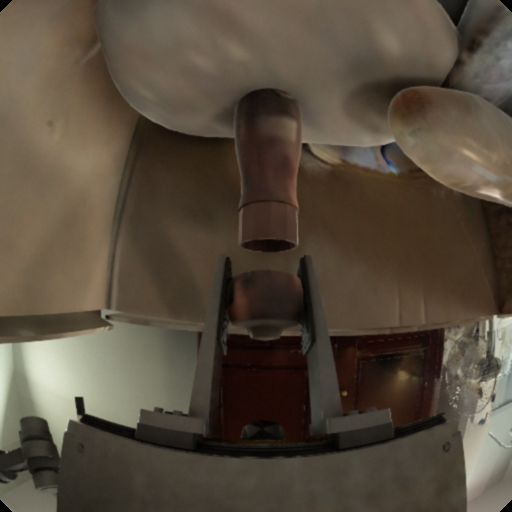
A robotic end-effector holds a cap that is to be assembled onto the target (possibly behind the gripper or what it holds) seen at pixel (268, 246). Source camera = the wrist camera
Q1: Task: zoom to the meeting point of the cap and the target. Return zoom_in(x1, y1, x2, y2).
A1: zoom_in(200, 200, 380, 380)
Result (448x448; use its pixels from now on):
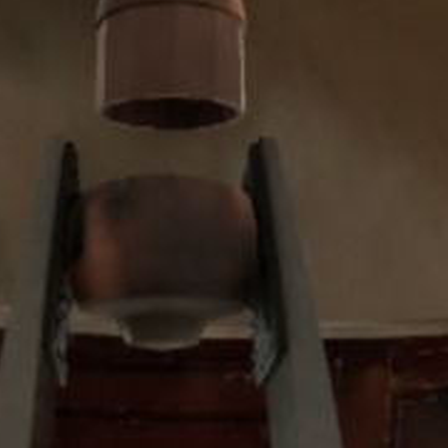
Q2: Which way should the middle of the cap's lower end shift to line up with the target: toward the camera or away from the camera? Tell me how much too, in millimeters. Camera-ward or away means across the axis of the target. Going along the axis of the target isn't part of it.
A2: Unclear from this view: somewhere between 1.0 mm toward and 9.0 mm away. A closer look or another angle would help.
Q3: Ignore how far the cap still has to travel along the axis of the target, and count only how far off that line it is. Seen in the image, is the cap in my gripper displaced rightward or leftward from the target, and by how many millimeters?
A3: Leftward, 1.6 mm
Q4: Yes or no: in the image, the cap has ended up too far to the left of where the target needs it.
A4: Yes
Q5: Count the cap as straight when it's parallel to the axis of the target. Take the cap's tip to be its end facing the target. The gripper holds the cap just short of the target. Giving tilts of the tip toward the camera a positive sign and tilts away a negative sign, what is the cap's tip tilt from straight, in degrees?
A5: -14°
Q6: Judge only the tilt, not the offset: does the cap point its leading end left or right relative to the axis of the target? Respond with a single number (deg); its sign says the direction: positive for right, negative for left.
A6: 0
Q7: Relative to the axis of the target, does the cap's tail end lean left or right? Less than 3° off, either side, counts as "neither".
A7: neither
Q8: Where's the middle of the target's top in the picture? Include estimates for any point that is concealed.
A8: [170, 114]
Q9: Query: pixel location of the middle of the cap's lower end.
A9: [163, 206]
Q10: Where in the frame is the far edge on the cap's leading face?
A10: [163, 232]
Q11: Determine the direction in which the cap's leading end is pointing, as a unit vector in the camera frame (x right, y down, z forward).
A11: [0.02, -0.90, 0.43]
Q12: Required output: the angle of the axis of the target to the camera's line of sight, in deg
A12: 76
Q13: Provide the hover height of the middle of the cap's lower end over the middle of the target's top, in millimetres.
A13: 21.4
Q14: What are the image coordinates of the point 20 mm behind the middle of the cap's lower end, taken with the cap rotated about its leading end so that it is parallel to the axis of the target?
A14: [161, 296]
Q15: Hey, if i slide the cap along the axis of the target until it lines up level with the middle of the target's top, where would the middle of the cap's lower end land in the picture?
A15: [164, 112]
